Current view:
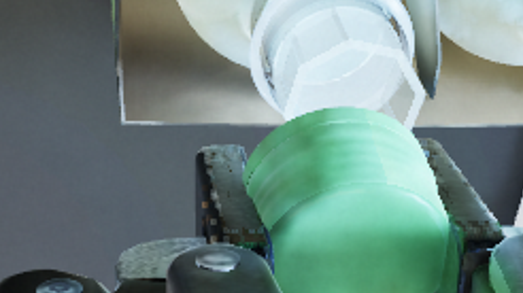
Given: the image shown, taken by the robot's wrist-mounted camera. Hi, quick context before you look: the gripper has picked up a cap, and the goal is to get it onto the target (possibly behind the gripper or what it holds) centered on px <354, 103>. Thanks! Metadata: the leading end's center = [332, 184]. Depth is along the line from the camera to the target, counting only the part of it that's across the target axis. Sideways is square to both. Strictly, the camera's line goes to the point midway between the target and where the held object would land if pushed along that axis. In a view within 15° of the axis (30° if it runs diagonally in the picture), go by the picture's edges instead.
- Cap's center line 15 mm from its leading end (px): [352, 252]
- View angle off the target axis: 27.9 deg
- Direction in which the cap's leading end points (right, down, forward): [-0.01, -0.58, 0.81]
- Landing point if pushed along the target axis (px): [317, 142]
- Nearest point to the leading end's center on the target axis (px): [371, 144]

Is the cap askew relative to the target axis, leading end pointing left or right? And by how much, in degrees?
Right, 2.1 deg

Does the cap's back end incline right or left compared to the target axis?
Left

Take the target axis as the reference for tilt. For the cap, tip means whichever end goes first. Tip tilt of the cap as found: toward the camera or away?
As found, the tip is tilted 6.1° toward the camera.

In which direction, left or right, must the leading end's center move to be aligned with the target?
Right

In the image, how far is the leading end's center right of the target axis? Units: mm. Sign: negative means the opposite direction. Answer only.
-6.9

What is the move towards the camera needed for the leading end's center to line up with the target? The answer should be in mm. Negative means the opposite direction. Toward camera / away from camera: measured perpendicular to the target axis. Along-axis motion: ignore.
+3.9

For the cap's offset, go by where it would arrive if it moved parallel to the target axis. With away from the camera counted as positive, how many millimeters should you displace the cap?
-3.9 mm
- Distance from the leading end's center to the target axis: 7.9 mm
